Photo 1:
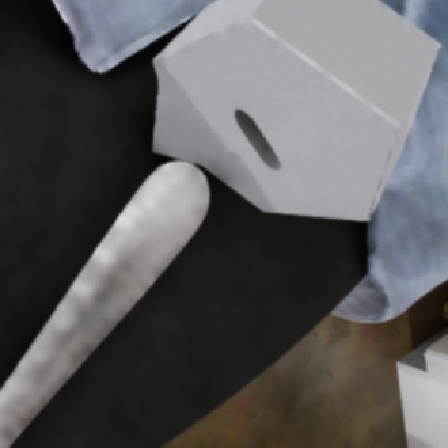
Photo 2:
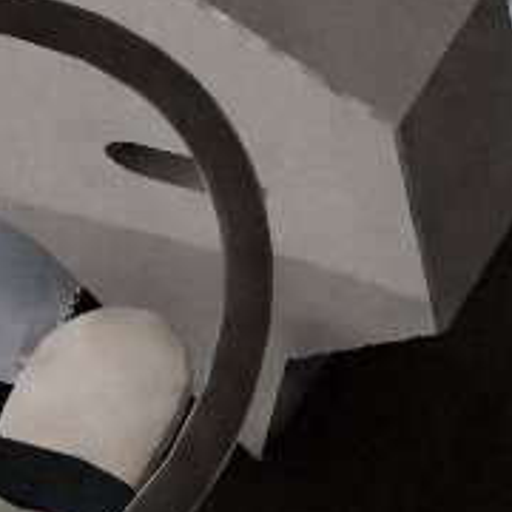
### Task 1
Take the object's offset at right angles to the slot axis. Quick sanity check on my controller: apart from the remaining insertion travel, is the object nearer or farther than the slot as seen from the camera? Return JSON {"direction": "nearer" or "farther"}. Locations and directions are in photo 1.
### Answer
{"direction": "farther"}
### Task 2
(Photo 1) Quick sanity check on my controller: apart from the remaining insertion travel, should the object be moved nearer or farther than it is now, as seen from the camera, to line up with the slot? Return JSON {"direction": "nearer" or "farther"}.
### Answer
{"direction": "nearer"}
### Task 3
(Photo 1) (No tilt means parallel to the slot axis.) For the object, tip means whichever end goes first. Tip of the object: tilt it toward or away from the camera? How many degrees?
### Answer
Away, 7°
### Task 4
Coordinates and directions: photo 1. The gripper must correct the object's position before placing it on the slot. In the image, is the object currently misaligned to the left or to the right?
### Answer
To the left
